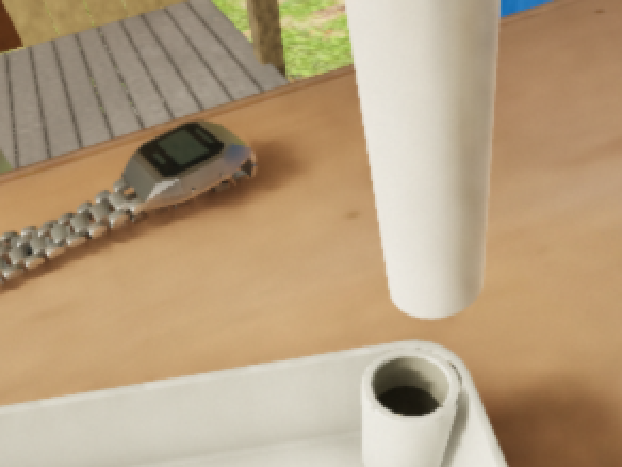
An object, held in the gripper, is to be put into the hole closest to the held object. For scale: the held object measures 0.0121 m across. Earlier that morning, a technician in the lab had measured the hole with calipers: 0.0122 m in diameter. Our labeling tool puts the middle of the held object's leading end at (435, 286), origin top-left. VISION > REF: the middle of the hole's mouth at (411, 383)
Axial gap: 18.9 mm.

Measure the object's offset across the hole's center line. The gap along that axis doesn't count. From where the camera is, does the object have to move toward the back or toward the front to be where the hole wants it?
front

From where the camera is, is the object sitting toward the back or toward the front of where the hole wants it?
back

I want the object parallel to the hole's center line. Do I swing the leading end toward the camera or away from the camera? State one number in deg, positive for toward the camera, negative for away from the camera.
3

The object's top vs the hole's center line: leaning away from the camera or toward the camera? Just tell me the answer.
toward

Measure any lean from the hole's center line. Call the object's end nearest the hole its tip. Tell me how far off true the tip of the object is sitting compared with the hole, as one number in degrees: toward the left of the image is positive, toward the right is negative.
-8°

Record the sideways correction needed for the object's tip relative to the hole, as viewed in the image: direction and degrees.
Left, 8°

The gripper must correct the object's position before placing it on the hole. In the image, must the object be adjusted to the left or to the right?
To the left

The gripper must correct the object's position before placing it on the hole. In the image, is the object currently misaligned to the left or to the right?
To the right

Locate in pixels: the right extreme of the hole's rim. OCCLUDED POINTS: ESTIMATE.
(449, 388)

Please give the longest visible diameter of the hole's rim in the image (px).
77 px

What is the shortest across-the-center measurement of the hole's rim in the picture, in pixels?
60 px

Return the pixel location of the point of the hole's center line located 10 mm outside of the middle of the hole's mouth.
(416, 343)

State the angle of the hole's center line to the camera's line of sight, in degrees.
37°

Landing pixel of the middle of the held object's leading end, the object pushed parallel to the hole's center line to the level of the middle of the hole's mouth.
(421, 372)

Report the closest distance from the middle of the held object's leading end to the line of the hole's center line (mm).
3 mm
